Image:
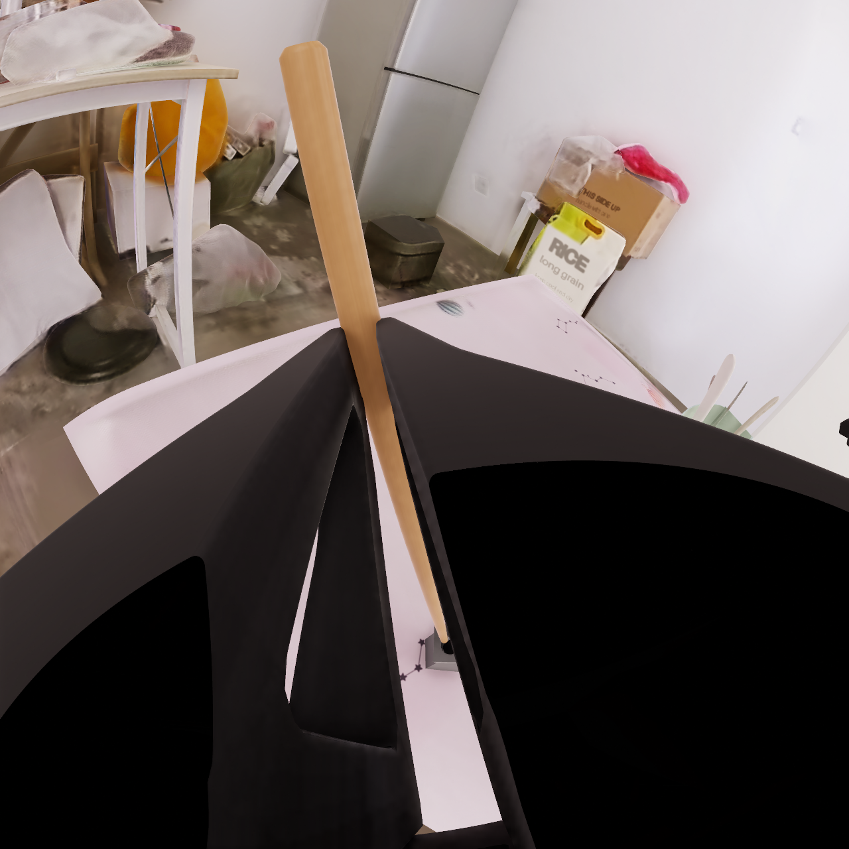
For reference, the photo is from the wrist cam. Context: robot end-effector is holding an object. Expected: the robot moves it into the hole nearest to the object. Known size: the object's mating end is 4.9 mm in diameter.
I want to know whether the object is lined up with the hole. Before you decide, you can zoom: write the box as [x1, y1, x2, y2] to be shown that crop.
[390, 590, 490, 690]
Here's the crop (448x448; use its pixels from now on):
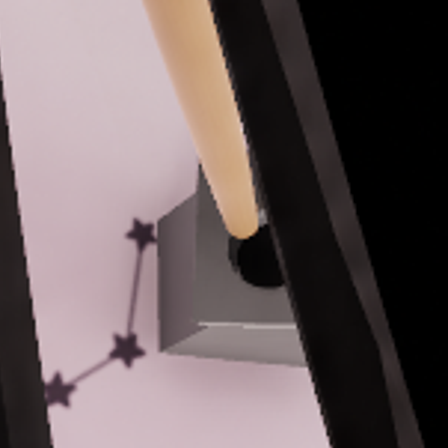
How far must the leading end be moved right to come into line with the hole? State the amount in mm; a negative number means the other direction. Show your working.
Leading end at (243, 225), hole at (268, 249)
Gap along the axis ≈ 1.8 mm
Pushed straight in, it lands at (243, 226)
Its miss has a component of 25.1 px left
Scale that way ≈ 7.95 px/mm
Offset = 25.1 / 7.95 = 3.2 mm
So: 3.2
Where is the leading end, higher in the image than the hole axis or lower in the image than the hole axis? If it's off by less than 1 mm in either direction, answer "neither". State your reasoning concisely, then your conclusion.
Leading end at (243, 225), hole at (268, 249)
Gap along the axis ≈ 1.8 mm
Pushed straight in, it lands at (243, 226)
Its miss has a component of 23.2 px toward the top of the picture
Scale that way ≈ 7.64 px/mm
Offset = 23.2 / 7.64 = 3.0 mm
So: higher
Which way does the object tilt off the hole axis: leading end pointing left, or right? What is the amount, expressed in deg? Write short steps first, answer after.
Leading end at (243, 225)
50 mm back along its center line: (211, 114)
If it were straight, that would be at (222, 194)
The difference has a component of 10.9 px left
At about 9.92 px/mm, that's 10.9 / 9.92 = 1.1 mm
Its rear end leans asin(1.1 / 50) = 1° that way, so its leading end points right
So: 1° right
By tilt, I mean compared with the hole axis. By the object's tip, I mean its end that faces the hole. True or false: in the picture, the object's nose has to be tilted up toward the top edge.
True
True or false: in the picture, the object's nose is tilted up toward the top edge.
False
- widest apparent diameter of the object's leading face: 32 px
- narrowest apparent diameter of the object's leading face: 29 px
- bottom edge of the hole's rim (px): (269, 289)
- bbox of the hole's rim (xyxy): [228, 209, 309, 288]
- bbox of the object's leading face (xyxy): [227, 210, 258, 240]
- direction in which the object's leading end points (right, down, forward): [0.11, 0.68, 0.73]
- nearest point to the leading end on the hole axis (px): (268, 248)
